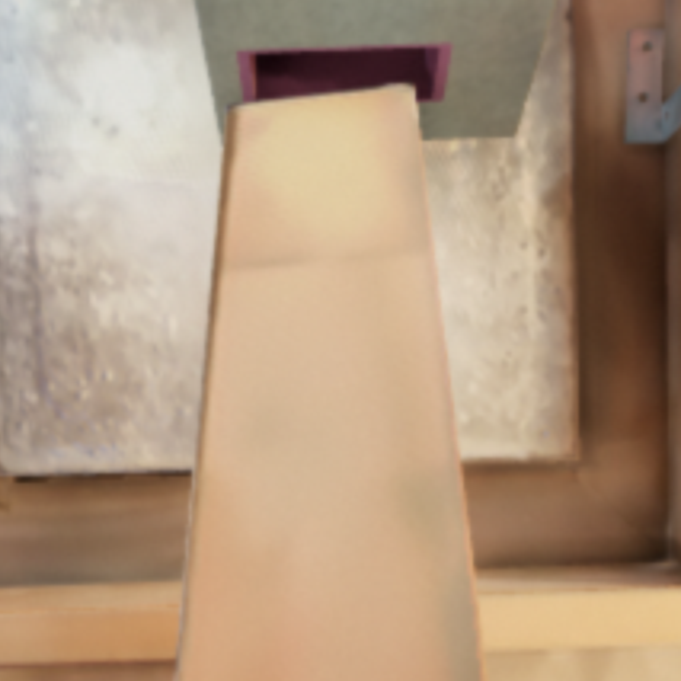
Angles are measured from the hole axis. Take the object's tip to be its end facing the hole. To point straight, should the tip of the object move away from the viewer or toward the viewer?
toward

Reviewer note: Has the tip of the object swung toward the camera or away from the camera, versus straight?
The tip has swung 15° away from the camera.

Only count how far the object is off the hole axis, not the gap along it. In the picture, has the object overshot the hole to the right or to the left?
It has overshot to the left.

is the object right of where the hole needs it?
no

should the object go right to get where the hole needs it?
yes

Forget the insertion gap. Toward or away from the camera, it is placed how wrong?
Too far away from the camera

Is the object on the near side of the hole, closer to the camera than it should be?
No

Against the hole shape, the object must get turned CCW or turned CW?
CW

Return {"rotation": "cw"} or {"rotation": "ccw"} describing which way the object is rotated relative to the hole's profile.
{"rotation": "ccw"}
